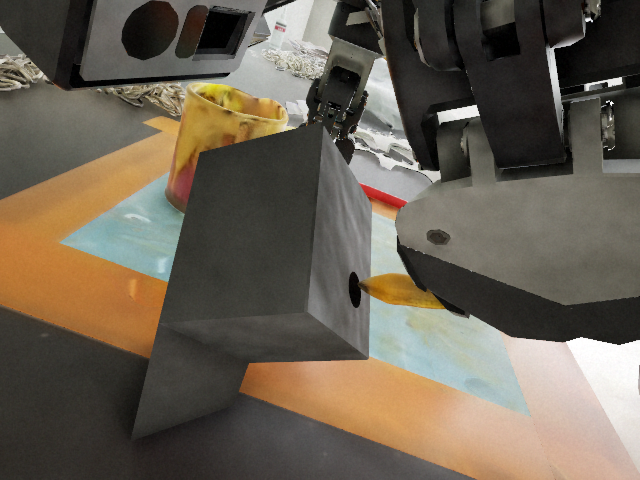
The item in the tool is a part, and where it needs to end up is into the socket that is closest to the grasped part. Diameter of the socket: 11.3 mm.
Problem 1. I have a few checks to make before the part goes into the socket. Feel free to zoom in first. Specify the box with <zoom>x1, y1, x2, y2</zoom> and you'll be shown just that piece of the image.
<zoom>340, 230, 470, 360</zoom>
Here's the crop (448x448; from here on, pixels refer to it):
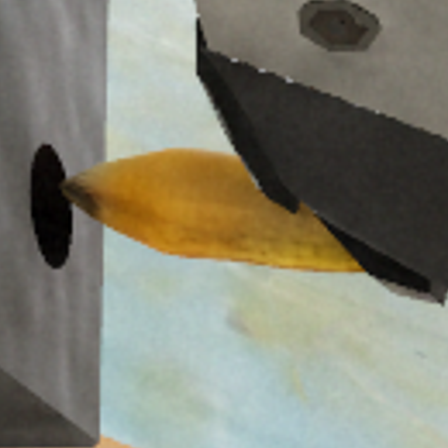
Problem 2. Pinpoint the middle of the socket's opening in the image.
[51, 206]
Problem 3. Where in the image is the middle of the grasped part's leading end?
[59, 186]
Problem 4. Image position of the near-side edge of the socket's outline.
[30, 208]
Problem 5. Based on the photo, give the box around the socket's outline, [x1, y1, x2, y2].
[29, 143, 72, 269]
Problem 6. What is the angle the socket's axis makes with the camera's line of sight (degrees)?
70.9°
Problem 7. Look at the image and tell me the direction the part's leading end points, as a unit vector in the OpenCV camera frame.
[-0.86, -0.07, 0.50]
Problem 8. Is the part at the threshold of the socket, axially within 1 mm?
Yes
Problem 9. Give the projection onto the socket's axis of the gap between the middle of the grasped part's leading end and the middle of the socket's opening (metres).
0.0008 m
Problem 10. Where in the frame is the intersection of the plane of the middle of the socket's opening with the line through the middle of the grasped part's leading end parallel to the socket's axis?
[50, 187]
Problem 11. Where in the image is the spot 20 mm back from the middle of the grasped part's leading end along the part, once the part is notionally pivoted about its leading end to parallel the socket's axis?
[279, 165]
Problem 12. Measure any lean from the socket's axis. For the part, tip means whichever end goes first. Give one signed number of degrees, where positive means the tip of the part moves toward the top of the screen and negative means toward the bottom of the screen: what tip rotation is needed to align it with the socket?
-11.8
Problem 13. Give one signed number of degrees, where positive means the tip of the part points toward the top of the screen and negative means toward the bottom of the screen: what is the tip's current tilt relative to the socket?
11.8
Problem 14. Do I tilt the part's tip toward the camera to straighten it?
Yes.
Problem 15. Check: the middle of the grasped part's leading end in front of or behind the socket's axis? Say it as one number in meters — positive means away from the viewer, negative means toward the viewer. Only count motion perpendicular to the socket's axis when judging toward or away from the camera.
+0.0001
